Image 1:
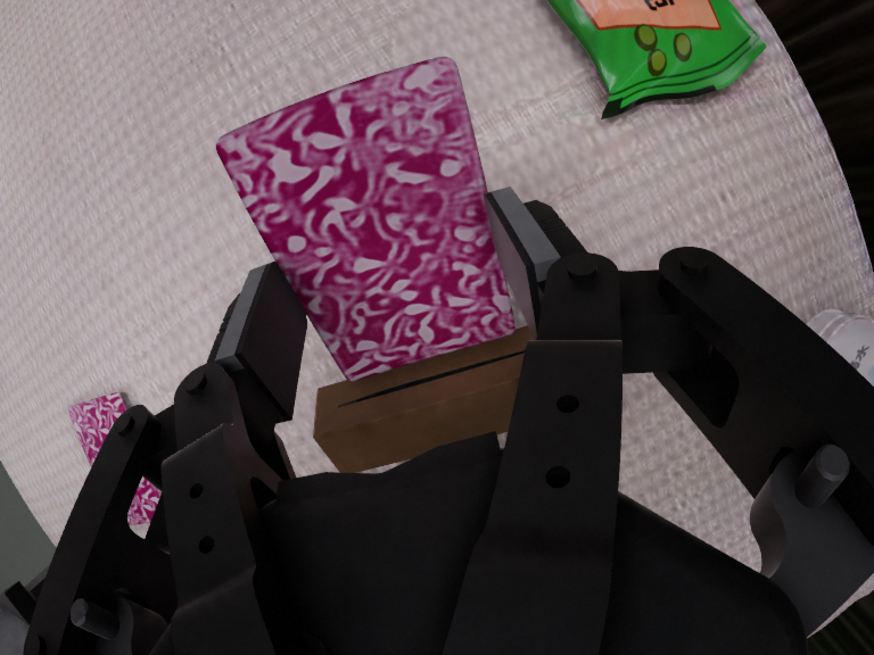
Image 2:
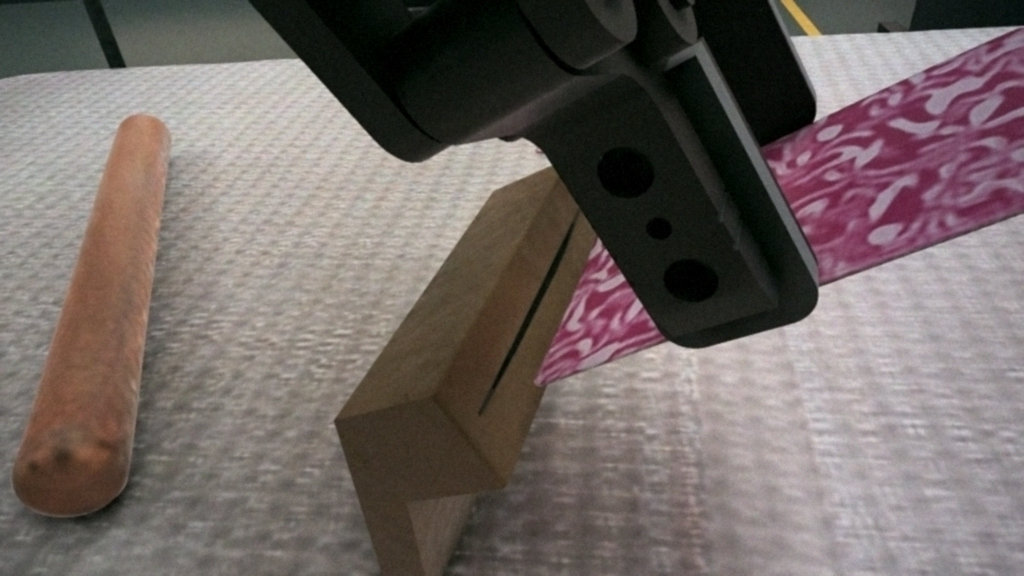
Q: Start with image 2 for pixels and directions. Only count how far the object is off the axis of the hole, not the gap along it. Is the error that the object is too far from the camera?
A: Yes

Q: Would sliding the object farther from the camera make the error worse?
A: Yes

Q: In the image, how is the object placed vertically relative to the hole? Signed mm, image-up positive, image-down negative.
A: -1.9 mm

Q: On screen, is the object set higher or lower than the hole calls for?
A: lower

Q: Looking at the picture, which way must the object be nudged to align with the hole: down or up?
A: Up

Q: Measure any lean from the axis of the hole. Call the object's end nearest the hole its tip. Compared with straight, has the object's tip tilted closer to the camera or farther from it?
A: Farther from the camera.

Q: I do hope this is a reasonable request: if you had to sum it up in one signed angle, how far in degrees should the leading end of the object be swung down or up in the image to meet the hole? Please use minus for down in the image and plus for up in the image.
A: +5°
